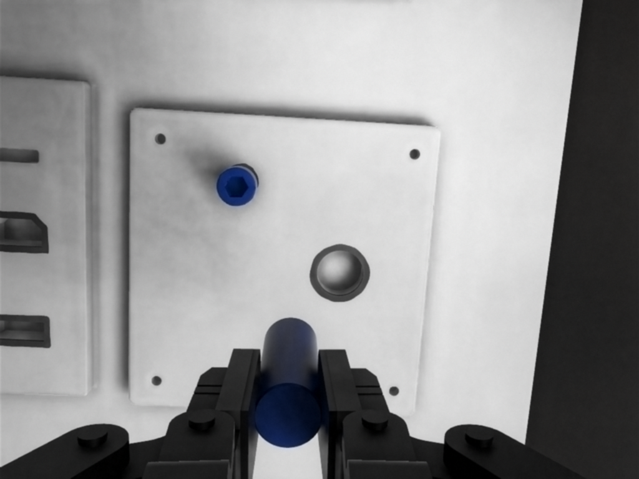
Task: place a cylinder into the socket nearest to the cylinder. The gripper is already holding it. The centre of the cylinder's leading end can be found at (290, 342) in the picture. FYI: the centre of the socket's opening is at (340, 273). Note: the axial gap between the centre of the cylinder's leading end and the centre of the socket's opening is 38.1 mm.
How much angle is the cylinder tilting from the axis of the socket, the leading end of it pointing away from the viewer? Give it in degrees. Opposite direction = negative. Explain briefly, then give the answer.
If it were straight, the cylinder would be seen about 20° from end-on
It's seen about 20° from end-on
Its back end leans 20 - 20 = 0°
Answer: 0

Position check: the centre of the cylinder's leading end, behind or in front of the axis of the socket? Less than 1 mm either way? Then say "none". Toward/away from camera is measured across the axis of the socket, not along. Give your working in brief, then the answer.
Leading end at (290, 342), socket at (340, 273)
Gap along the axis ≈ 38.1 mm
Pushed straight in, it lands at (292, 306)
Its miss has a component of 28.7 px away from the viewer
Scale that way ≈ 2.61 px/mm
Offset = 28.7 / 2.61 = 11.0 mm
Answer: behind
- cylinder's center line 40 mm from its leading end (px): (288, 399)
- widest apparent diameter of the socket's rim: 47 px
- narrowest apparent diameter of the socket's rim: 45 px
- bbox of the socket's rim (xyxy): [316, 250, 363, 295]
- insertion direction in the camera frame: [-0.03, -0.18, 0.98]
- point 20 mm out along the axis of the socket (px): (343, 287)
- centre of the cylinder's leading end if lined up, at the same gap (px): (347, 302)
